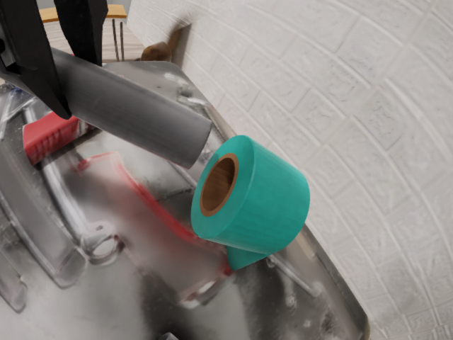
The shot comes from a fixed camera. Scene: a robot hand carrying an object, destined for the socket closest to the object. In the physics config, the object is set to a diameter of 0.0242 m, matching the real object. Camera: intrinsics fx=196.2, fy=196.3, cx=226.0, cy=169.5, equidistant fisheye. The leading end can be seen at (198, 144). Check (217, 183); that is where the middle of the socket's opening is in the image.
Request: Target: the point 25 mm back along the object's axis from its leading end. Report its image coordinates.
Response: (147, 120)

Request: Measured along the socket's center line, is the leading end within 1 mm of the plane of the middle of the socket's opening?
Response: no

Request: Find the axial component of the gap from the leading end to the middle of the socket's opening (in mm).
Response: 13.2

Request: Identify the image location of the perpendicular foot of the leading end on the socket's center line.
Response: (190, 171)

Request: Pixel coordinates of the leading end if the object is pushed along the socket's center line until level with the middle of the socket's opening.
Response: (222, 157)

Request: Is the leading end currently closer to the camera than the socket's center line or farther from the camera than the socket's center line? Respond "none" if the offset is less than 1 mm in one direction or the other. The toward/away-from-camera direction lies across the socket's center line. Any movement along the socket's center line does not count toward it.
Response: farther

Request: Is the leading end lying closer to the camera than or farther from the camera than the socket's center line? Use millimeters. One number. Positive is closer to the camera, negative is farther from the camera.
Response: -7.4

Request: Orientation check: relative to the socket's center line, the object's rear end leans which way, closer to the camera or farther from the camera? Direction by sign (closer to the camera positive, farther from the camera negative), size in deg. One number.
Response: -4

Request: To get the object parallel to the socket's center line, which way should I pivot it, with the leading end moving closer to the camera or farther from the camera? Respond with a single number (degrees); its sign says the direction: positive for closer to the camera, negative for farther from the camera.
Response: -4

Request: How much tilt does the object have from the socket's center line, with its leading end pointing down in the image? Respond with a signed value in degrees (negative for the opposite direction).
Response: -1

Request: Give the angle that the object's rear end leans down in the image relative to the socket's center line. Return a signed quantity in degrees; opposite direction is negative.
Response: 1

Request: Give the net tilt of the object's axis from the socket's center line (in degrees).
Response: 4
